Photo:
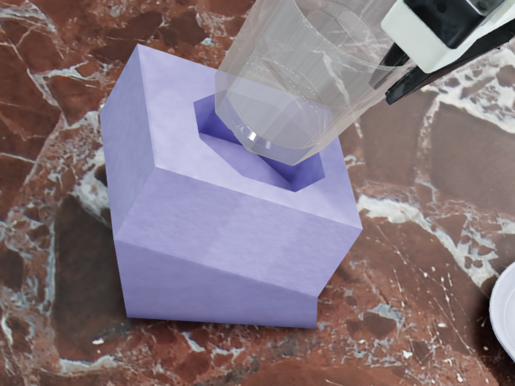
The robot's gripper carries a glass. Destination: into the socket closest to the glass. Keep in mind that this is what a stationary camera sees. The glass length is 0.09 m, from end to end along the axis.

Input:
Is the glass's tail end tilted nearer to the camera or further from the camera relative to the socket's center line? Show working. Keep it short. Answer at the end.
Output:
If it were straight, the glass would be seen about 60° from end-on
It's seen about 50° from end-on
Its tail end leans 60 - 50 = 10° nearer to the camera, so its leading end points further from the camera
Answer: nearer
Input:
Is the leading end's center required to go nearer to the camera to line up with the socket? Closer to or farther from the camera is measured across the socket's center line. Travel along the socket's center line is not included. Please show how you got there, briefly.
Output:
Leading end at [267, 113], socket at [259, 139]
Gap along the axis ≈ 7.6 mm
Pushed straight in, it lands at [261, 125]
Its miss has a component of 13.5 px further from the camera
Scale that way ≈ 1.01 px/mm
Offset = 13.5 / 1.01 = 13.4 mm
Answer: yes
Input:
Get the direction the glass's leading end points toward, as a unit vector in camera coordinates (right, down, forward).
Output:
[-0.47, 0.57, 0.67]
